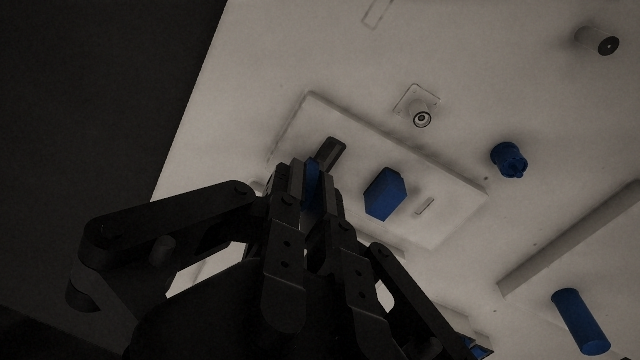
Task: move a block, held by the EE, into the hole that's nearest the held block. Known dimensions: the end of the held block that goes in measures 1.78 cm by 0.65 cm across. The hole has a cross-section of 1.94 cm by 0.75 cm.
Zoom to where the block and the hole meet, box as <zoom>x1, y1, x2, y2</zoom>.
<zoom>240, 130, 340, 230</zoom>
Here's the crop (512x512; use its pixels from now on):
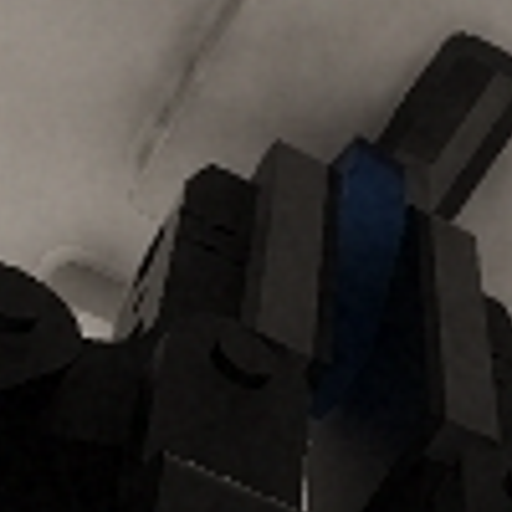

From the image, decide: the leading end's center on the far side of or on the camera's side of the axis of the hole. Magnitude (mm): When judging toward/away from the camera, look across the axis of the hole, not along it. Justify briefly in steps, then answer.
Leading end at [330, 206], hole at [444, 138]
Gap along the axis ≈ 4.3 mm
Pushed straight in, it lands at [334, 184]
Its miss has a component of 57.4 px away from the camera
Scale that way ≈ 8.09 px/mm
Offset = 57.4 / 8.09 = 7.1 mm
Answer: Far side, 7.1 mm

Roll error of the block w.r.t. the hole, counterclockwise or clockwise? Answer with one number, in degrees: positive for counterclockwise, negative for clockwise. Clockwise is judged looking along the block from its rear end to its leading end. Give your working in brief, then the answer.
Across its leading end, its midline runs from [305, 190] to [355, 222]
Matched to the hole, that would run from [303, 193] to [357, 219]
So it's rolled about 8° clockwise
Answer: -8

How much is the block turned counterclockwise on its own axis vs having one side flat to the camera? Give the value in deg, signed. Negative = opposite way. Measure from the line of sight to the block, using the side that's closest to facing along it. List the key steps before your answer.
Across its leading end, its midline runs from [305, 190] to [355, 222]
Square to the camera, that would run from [300, 202] to [361, 210]
So it's rolled about 31° clockwise
Answer: -31

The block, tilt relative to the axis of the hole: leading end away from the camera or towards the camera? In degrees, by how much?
Towards, 1°

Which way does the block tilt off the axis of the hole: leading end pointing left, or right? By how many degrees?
Left, 1°
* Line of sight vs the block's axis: 34°
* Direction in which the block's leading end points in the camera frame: [0.03, -0.58, 0.81]
